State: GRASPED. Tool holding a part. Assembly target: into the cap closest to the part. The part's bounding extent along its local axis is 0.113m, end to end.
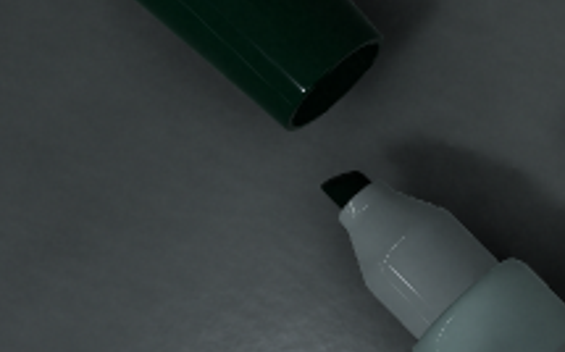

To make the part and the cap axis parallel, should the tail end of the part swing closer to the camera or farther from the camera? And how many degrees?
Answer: 5° farther
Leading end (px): (328, 175)
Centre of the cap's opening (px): (336, 84)
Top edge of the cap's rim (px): (378, 44)
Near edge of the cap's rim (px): (327, 73)
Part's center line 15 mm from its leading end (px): (418, 267)
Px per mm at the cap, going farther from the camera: 2.0
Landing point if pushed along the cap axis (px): (289, 136)
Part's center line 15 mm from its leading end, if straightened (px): (421, 266)
